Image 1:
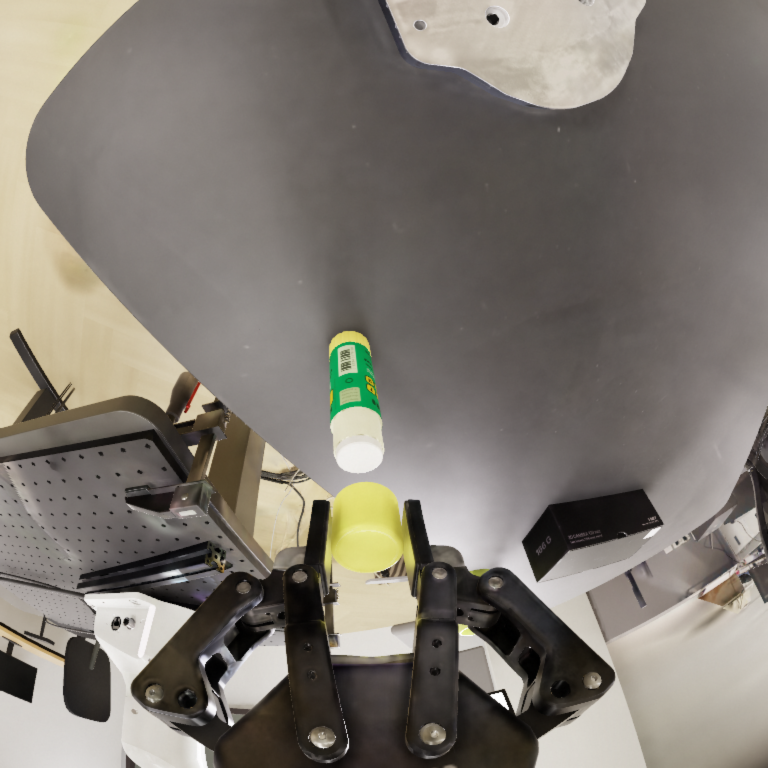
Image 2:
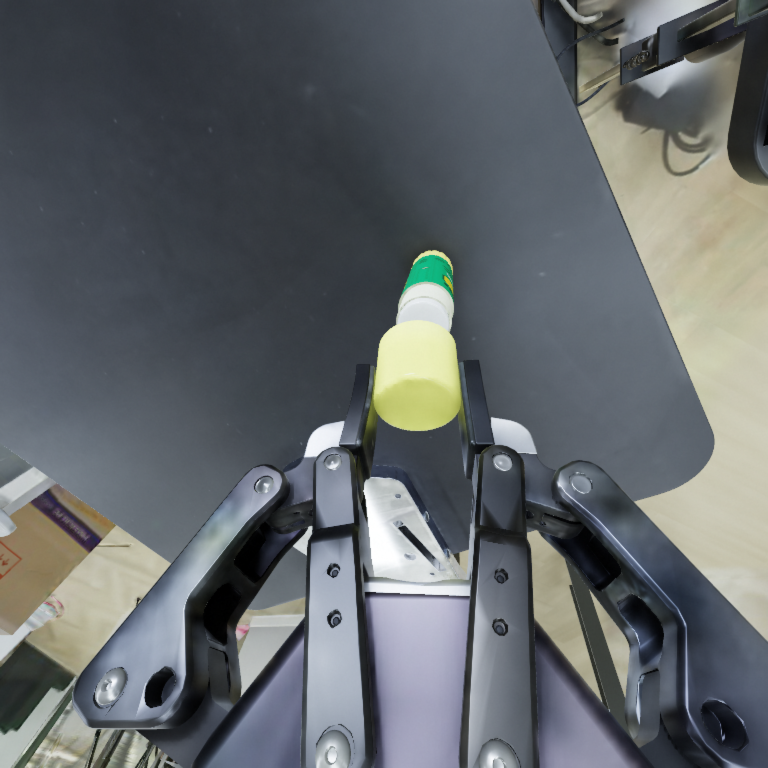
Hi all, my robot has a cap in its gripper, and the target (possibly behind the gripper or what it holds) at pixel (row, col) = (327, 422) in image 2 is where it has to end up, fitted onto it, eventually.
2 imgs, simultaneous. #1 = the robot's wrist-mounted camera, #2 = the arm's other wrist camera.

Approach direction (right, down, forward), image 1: [-0.12, -0.60, 0.79]
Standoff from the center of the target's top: 30 mm
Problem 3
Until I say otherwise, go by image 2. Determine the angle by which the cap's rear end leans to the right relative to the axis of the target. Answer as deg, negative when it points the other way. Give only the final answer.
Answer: 6
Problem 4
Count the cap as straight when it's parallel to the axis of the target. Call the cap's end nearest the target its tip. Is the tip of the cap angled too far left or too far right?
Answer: Too far left
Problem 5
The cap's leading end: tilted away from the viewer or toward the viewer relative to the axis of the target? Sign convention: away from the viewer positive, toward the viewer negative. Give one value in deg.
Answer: -15
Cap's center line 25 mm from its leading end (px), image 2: (416,397)
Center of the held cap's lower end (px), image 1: (365,507)
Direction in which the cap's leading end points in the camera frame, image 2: [0.07, -0.73, 0.68]
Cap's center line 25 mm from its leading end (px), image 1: (367,544)
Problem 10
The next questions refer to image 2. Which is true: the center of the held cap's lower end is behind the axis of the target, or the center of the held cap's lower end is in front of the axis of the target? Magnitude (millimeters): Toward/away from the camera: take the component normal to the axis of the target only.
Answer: In front, 1 mm
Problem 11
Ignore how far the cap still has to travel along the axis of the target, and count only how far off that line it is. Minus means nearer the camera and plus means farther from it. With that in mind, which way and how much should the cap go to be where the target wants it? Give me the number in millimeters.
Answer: +1 mm
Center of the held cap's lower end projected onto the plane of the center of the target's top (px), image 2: (421,324)
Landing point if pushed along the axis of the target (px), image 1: (360,460)
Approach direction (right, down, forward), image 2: [0.15, -0.51, 0.85]
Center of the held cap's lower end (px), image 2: (417,351)
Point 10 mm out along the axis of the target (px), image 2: (421,335)
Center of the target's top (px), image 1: (359,458)
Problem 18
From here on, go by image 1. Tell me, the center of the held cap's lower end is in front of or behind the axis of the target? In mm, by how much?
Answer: Behind, 2 mm
